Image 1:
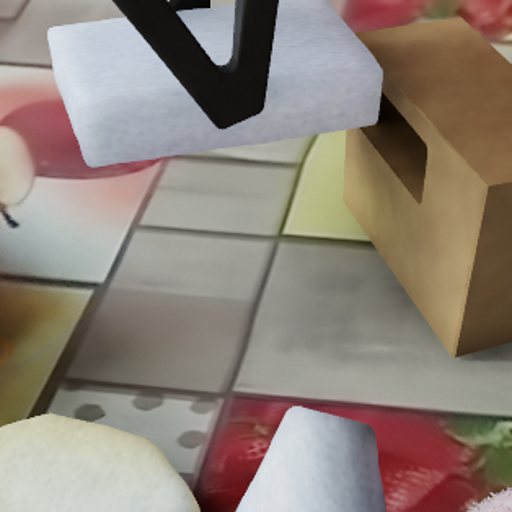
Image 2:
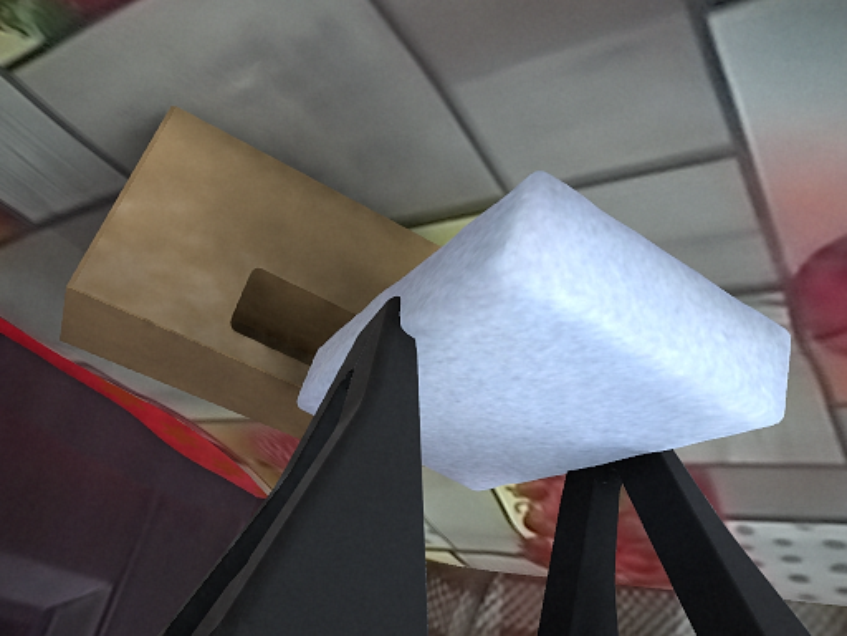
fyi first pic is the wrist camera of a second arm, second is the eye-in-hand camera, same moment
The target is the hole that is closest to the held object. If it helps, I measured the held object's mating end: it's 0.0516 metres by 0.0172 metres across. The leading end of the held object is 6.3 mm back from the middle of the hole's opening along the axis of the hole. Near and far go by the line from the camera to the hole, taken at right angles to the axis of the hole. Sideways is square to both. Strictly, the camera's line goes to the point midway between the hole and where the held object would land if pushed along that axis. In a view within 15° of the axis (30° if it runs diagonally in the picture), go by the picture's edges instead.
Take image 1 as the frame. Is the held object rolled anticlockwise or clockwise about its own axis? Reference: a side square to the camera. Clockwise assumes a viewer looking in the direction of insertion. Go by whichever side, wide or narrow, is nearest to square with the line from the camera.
clockwise
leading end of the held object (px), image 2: (398, 422)
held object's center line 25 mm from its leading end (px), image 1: (276, 67)

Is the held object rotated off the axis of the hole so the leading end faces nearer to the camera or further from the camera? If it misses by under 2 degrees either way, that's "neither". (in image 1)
neither

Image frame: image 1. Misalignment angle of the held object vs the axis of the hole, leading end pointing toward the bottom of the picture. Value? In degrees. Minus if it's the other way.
1.2
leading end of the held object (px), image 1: (352, 57)

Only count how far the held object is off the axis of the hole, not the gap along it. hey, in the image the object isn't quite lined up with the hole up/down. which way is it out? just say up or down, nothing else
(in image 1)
up
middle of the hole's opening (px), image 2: (338, 341)
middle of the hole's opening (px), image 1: (390, 135)

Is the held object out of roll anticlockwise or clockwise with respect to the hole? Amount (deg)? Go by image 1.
clockwise, 2.1 degrees

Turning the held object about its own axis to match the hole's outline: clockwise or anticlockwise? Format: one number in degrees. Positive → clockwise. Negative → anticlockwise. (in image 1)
-2.1
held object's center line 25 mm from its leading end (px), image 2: (448, 400)
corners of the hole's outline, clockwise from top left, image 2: (254, 265), (437, 352), (419, 414), (226, 328)
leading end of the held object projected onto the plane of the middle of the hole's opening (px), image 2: (388, 427)
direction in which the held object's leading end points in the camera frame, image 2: [-0.45, 0.31, 0.84]
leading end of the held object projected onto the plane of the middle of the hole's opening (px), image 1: (371, 54)
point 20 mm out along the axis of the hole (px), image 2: (369, 315)
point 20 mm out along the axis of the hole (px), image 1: (331, 146)

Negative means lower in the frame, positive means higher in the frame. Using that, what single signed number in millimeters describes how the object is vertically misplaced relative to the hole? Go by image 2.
-20.3 mm

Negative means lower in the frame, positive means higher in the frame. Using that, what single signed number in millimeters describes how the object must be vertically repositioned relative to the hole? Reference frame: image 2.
+20.3 mm
